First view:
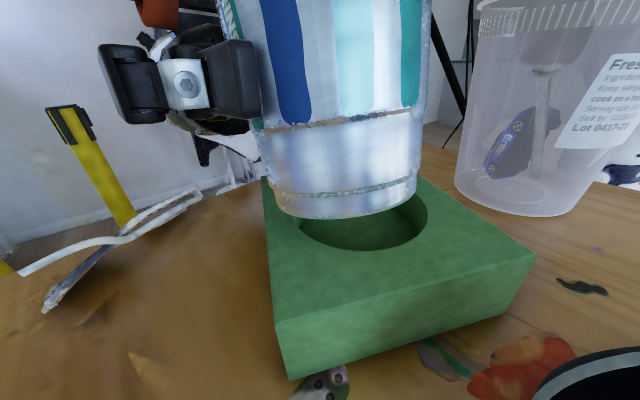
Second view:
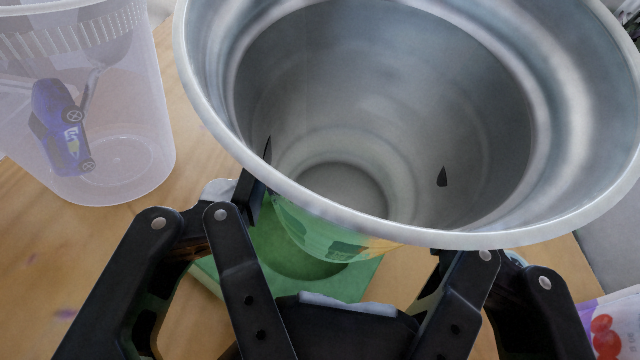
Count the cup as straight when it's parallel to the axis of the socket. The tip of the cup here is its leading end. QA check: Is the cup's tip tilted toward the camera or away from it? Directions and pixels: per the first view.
The tip is tilted 12° toward the camera.
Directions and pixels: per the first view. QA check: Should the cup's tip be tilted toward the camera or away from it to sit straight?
The tip should be tilted 12° away from the camera.
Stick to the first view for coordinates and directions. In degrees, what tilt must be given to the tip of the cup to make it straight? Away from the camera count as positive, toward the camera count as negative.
+12°
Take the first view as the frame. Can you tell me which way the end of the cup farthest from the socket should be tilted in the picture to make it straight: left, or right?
Right
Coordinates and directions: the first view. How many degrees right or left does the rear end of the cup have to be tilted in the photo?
7° right.
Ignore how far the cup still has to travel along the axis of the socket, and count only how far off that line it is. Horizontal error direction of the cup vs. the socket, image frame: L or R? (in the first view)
L
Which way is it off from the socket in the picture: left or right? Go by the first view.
Left
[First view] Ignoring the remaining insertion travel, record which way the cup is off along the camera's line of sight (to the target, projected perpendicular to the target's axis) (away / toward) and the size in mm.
Toward, 14.7 mm
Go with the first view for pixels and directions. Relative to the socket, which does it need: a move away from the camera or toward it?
away
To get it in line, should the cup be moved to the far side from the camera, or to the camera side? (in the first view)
To the far side from the camera, 14.7 mm.
